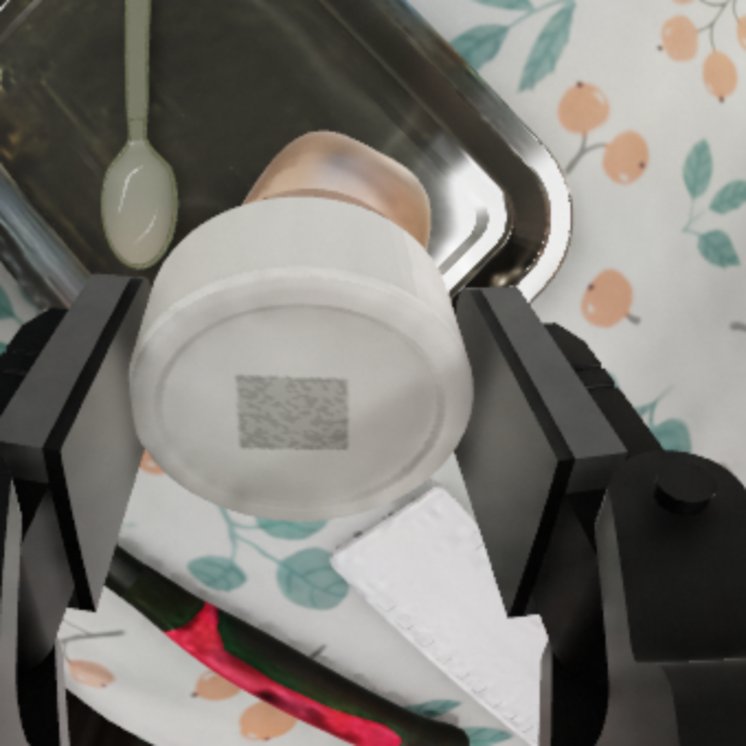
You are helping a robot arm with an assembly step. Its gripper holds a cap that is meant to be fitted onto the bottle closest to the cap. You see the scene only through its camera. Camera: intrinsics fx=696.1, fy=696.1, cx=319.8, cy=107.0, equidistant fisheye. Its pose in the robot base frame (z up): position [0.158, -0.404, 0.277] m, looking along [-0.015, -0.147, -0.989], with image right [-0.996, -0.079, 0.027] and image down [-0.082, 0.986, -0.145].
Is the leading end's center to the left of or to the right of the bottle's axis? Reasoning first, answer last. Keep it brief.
Leading end at (299, 330), bottle at (310, 303)
Gap along the axis ≈ 15.9 mm
Pushed straight on, it lands at (299, 313)
Its miss has a component of 10.7 px left
Scale that way ≈ 6.31 px/mm
Offset = 10.7 / 6.31 = 1.7 mm
So: left
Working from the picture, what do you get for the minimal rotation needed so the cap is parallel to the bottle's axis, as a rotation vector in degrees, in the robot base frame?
[27, 2, 0]
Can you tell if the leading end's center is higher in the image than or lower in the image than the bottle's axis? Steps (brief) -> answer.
Leading end at (299, 330), bottle at (310, 303)
Gap along the axis ≈ 15.9 mm
Pushed straight on, it lands at (299, 313)
Its miss has a component of 9.7 px toward the bottom of the picture
Scale that way ≈ 6.16 px/mm
Offset = 9.7 / 6.16 = 1.6 mm
So: lower
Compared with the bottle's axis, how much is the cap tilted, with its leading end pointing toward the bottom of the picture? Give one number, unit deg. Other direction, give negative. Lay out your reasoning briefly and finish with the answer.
Leading end at (299, 330)
10 mm back along its center line: (299, 378)
If it were straight, that would be at (299, 344)
The difference has a component of 35.0 px toward the bottom of the picture
At about 7.78 px/mm, that's 35.0 / 7.78 = 4.5 mm
Its rear end leans asin(4.5 / 10) = 27° that way, so its leading end points toward the top of the picture
So: -27
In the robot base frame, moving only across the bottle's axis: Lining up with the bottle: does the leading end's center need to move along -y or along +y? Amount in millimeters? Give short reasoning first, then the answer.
Move right ≈ 1.7 mm, along [-1.00, -0.08, 0.00]
Move toward the bottom of the picture ≈ -1.6 mm, along [-0.08, 1.00, 0.00]
y: 1.7 × -0.08 + -1.6 × 1.0 = -1.7 mm
So: 1.7 mm -y
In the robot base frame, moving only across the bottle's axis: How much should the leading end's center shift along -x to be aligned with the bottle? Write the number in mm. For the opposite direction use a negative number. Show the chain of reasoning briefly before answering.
Move right ≈ 1.7 mm, along [-1.00, -0.08, 0.00]
Move toward the bottom of the picture ≈ -1.6 mm, along [-0.08, 1.00, 0.00]
x: 1.7 × -1.0 + -1.6 × -0.08 = -1.6 mm
So: 1.6
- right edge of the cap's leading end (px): (449, 327)
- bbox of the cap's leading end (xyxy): [148, 195, 449, 435]
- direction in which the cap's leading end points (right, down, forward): [-0.03, -0.32, 0.95]
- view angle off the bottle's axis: 8°
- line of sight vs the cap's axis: 37°
